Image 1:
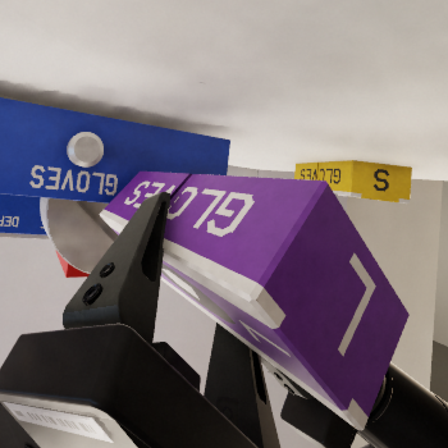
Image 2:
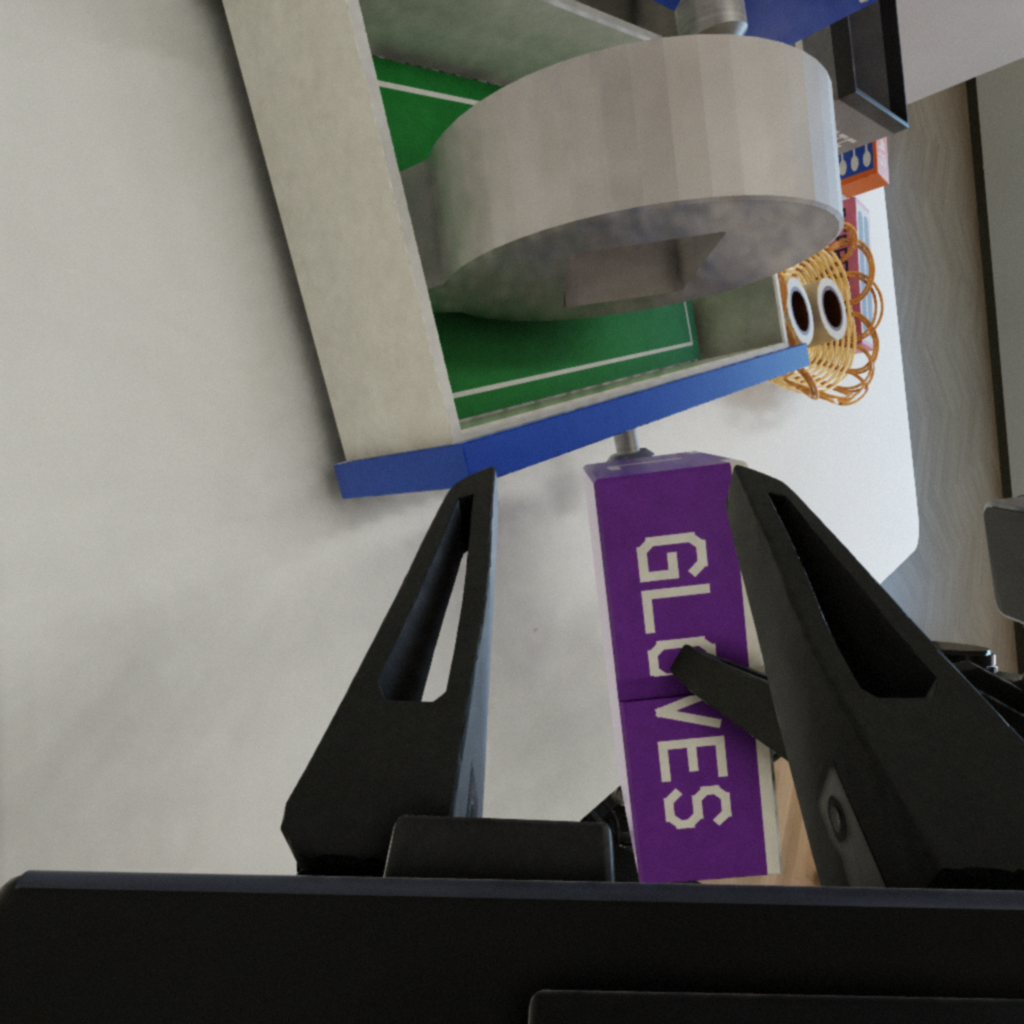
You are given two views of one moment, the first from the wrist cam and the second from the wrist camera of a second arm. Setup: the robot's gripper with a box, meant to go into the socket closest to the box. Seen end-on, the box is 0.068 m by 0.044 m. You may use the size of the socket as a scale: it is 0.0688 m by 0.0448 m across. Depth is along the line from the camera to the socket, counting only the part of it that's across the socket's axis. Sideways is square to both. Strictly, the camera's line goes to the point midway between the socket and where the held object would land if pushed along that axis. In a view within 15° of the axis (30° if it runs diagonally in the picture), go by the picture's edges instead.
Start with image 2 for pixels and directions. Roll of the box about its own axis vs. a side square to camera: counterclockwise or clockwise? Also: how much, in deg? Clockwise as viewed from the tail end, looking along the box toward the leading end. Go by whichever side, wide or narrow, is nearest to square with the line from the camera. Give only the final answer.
clockwise, 8°
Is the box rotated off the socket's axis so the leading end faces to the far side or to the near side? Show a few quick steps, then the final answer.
If it were straight, the box would be seen about 91° from end-on
It's seen about 94° from end-on
Its tail end leans 94 - 91 = 3° to the far side, so its leading end points to the near side
Final answer: near side
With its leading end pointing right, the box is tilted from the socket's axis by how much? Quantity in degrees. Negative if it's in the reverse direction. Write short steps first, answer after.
Leading end at [652, 463]
50 mm back along its center line: [667, 607]
If it were straight, that would be at [668, 609]
The difference has a component of 1.0 px left
At about 3.0 px/mm, that's 1.0 / 3.0 = 0.3 mm
Its tail end leans asin(0.3 / 50) = 0° that way
Final answer: 0
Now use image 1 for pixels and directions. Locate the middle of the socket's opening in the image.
[115, 207]
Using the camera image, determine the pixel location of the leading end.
[149, 223]
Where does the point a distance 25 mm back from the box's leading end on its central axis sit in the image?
[167, 231]
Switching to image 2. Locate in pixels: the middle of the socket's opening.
[632, 275]
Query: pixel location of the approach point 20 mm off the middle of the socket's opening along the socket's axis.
[639, 336]
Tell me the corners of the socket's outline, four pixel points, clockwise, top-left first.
[566, 254], [727, 231], [681, 291], [563, 307]
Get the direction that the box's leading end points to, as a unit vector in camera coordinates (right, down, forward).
[-0.13, -0.98, -0.12]
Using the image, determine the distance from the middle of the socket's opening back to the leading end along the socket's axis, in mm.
62.1 mm
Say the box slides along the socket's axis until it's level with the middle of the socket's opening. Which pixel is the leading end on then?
[631, 274]
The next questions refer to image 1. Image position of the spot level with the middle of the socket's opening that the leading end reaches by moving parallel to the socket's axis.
[116, 208]
